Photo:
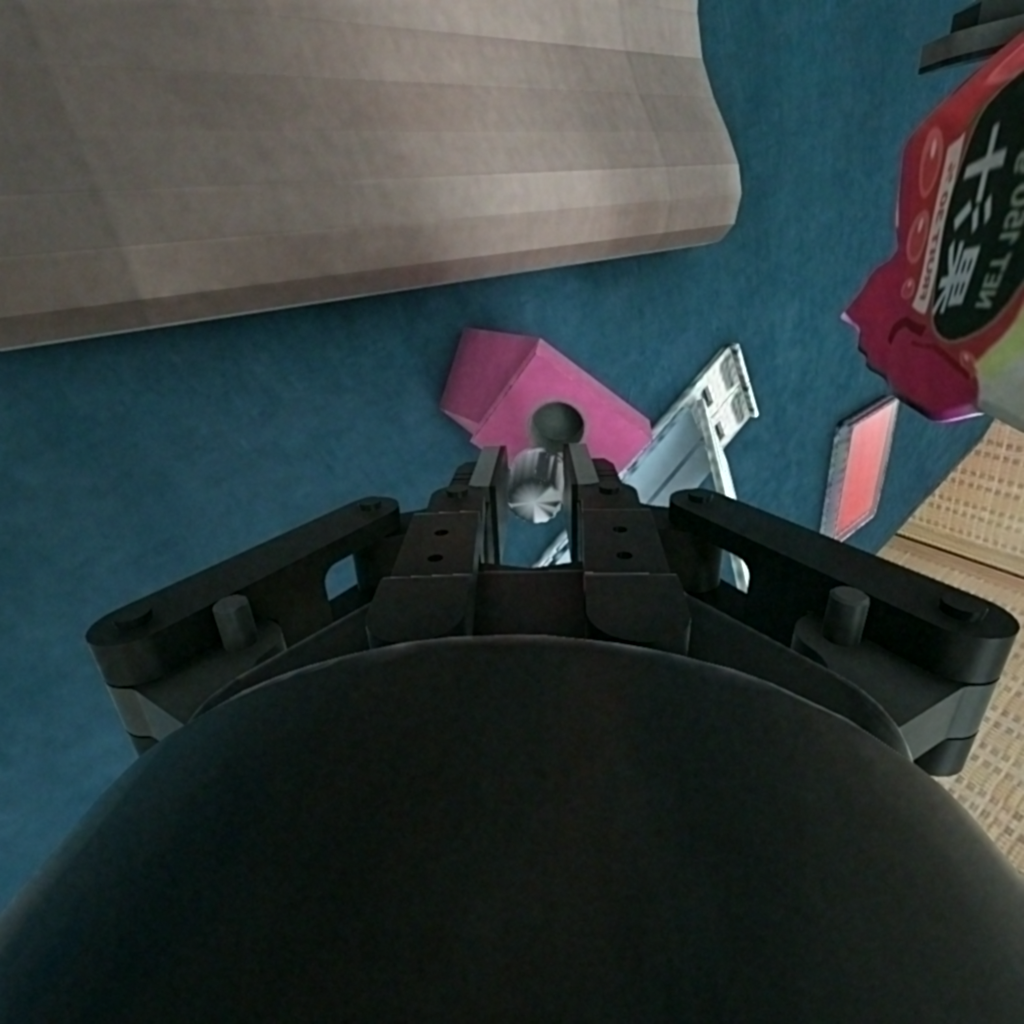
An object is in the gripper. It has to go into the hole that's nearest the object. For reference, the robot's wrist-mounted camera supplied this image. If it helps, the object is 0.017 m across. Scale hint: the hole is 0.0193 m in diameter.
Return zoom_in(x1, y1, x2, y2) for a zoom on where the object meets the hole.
zoom_in(460, 380, 620, 540)
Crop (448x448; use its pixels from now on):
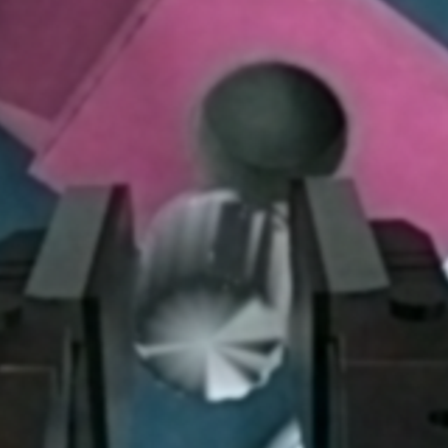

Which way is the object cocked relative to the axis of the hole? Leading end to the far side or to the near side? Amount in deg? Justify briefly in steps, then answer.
If it were straight, the object would be seen about 29° from end-on
It's seen about 30° from end-on
Its rear end leans 30 - 29 = 1° to the far side, so its leading end points to the near side
Answer: 1 degree to the near side

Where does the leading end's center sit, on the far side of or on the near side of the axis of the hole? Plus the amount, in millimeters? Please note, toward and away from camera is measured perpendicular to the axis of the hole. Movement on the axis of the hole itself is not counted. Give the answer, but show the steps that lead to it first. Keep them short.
Leading end at (220, 254), hole at (270, 134)
Gap along the axis ≈ 28.2 mm
Pushed straight in, it lands at (240, 148)
Its miss has a component of 19.1 px to the far side
Scale that way ≈ 7.33 px/mm
Offset = 19.1 / 7.33 = 2.6 mm
Answer: 2.6 mm to the far side

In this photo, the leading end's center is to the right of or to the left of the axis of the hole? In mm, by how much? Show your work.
Leading end at (220, 254), hole at (270, 134)
Gap along the axis ≈ 28.2 mm
Pushed straight in, it lands at (240, 148)
Its miss has a component of 27.0 px left
Scale that way ≈ 7.95 px/mm
Offset = 27.0 / 7.95 = 3.4 mm
Answer: 3.4 mm left
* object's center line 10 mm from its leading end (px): (213, 301)
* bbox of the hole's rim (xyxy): [195, 61, 348, 203]
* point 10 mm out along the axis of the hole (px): (265, 168)
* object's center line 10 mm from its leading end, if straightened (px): (212, 299)
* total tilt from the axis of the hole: 2 degrees
